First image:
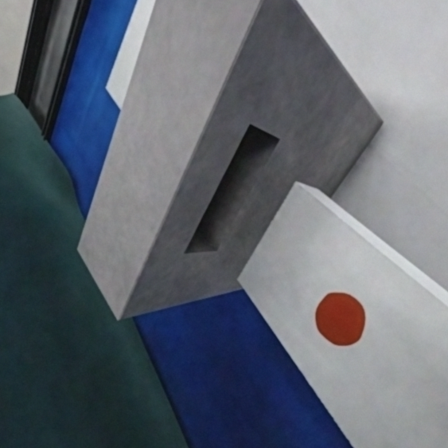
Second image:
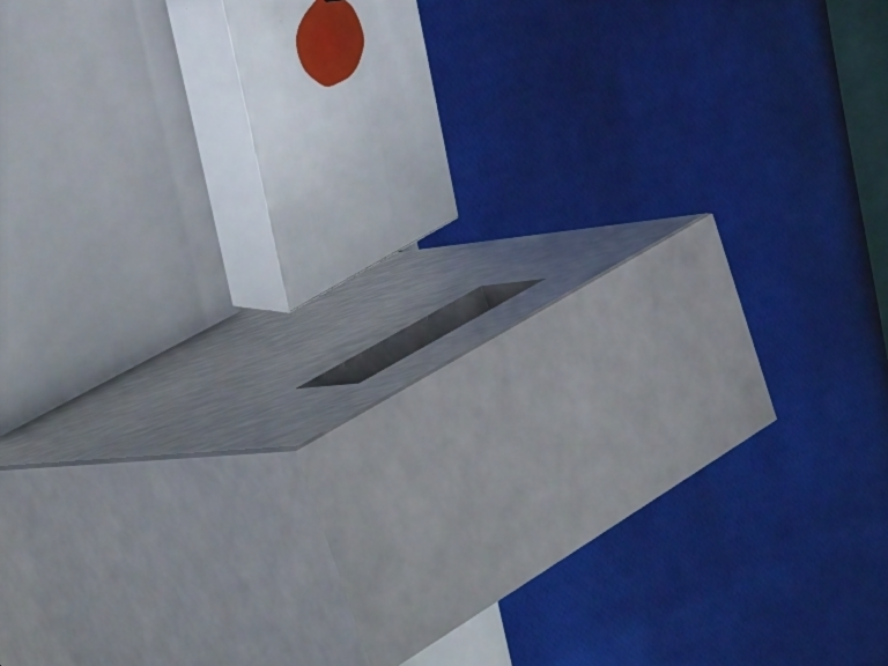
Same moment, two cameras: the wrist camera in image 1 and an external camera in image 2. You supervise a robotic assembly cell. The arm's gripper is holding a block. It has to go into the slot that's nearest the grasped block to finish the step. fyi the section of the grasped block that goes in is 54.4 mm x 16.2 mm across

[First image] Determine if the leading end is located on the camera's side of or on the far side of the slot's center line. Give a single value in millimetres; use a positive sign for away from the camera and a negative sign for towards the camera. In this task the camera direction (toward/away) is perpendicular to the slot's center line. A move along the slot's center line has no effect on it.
+26

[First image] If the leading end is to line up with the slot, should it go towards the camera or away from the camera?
Towards

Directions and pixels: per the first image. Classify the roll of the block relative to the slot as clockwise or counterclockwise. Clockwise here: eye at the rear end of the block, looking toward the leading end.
Counterclockwise

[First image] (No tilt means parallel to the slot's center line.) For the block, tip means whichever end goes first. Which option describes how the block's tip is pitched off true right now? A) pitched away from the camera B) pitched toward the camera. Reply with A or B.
A

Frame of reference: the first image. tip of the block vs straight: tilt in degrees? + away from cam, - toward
+10°
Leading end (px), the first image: (275, 235)
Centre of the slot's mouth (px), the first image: (230, 198)
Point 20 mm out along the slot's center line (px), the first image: (262, 227)
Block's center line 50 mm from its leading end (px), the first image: (352, 318)
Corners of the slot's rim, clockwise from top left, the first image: (249, 123), (280, 139), (216, 251), (183, 253)
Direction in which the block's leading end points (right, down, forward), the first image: [-0.53, -0.62, 0.57]
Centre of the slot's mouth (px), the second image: (422, 332)
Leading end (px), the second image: (348, 261)
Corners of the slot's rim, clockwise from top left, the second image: (294, 388), (481, 285), (545, 278), (359, 383)
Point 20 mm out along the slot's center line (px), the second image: (391, 240)
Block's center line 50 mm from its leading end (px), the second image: (300, 33)
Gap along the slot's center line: 15 mm
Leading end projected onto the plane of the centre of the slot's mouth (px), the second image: (369, 326)
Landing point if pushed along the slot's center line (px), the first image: (256, 217)

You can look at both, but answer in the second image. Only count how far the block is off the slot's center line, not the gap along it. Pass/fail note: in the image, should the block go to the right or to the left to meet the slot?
To the right

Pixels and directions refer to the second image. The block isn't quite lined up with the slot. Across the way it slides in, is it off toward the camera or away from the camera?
away

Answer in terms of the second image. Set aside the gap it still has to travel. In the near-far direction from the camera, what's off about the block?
It's too far from the camera.
